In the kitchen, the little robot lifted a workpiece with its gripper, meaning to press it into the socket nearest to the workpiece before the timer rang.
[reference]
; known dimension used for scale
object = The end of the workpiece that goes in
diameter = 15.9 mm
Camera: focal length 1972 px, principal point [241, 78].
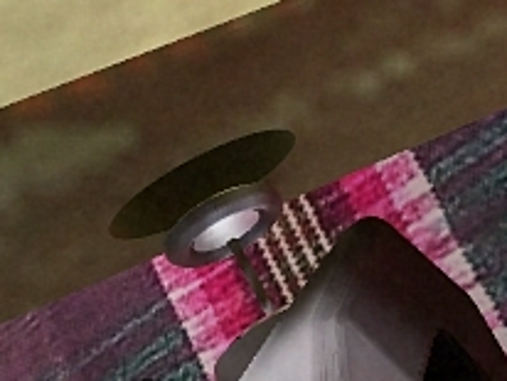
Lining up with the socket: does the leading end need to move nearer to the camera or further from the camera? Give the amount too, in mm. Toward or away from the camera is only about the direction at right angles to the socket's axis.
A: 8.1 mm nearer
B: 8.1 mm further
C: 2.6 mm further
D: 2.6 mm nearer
A
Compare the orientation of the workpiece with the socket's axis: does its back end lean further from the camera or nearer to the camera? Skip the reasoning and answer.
Nearer
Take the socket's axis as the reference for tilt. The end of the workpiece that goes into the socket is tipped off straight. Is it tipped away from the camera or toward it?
away
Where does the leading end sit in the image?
[215, 211]
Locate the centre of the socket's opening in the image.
[202, 185]
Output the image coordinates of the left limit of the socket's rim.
[110, 235]
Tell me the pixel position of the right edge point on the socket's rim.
[294, 136]
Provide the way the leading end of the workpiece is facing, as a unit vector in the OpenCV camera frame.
[-0.46, -0.80, 0.39]
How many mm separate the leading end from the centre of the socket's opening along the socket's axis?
0.7 mm
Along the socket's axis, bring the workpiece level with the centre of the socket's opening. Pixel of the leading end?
[212, 205]
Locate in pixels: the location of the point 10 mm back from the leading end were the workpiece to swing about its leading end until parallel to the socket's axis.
[264, 301]
